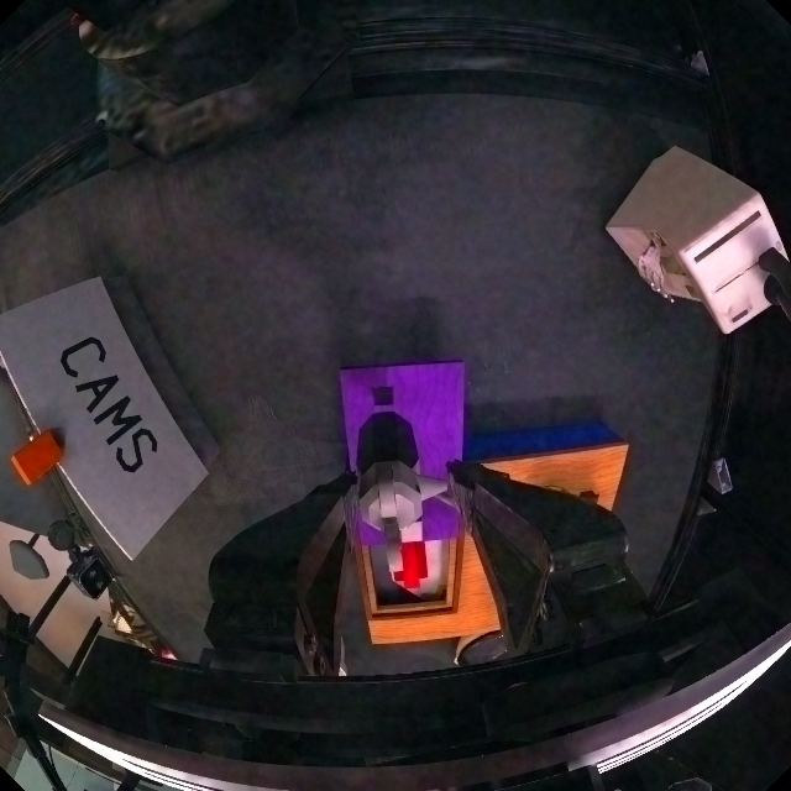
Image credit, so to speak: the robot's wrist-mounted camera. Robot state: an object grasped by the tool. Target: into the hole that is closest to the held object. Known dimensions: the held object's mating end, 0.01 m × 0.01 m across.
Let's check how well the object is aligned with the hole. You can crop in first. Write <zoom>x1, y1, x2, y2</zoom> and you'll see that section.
<zoom>320, 340, 450, 470</zoom>
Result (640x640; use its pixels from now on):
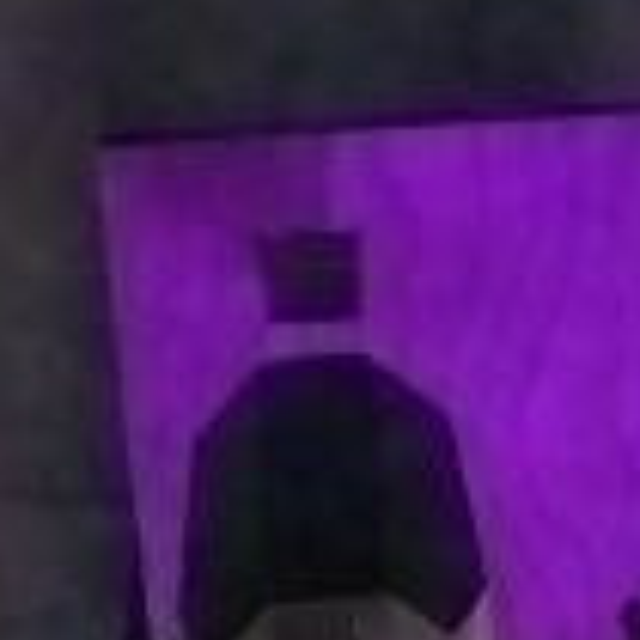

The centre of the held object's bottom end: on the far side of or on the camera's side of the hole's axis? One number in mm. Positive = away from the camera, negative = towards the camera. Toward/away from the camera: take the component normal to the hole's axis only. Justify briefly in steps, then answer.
Leading end at [319, 381], hole at [313, 278]
Gap along the axis ≈ 16.5 mm
Pushed straight in, it lands at [315, 326]
Its miss has a component of 48.4 px away from the camera
Scale that way ≈ 7.71 px/mm
Offset = 48.4 / 7.71 = 6.3 mm
Final answer: 6.3
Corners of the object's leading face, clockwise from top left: [280, 352], [352, 345], [358, 411], [287, 418]
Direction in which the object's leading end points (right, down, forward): [-0.05, -0.34, 0.94]
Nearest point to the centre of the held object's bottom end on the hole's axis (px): [317, 330]
